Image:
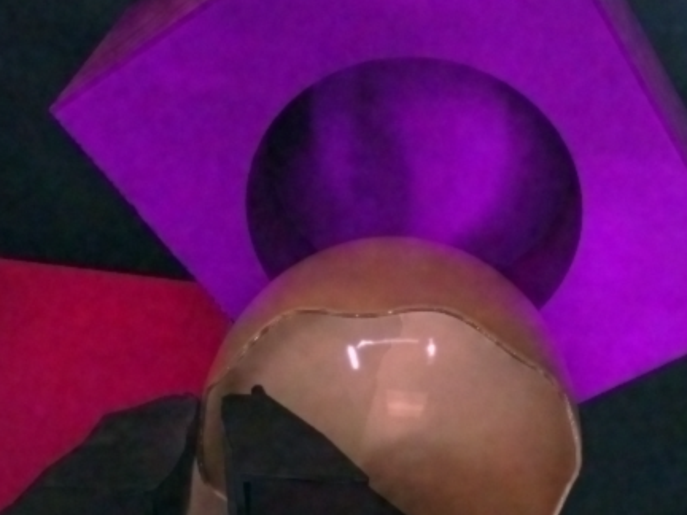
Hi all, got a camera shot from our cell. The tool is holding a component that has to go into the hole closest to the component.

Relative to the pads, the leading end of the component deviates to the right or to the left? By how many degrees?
10° right

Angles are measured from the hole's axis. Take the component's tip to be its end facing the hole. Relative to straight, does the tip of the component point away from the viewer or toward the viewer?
toward

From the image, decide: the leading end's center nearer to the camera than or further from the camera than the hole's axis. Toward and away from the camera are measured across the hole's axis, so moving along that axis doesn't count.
Further

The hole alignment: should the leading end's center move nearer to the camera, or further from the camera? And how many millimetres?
11.3 mm nearer

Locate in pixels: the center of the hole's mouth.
[412, 219]

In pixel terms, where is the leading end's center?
[404, 307]

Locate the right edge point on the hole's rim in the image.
[579, 238]

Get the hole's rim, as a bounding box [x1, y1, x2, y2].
[246, 56, 582, 356]

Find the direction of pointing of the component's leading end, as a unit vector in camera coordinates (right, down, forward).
[0.07, -0.64, 0.76]

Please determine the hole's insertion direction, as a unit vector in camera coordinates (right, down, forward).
[0.06, -0.58, 0.81]

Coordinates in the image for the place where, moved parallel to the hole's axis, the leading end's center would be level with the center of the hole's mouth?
[406, 290]

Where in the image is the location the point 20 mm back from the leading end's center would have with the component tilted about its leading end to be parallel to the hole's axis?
[394, 396]

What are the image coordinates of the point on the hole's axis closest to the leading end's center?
[411, 235]

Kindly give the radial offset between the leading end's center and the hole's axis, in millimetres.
11.3
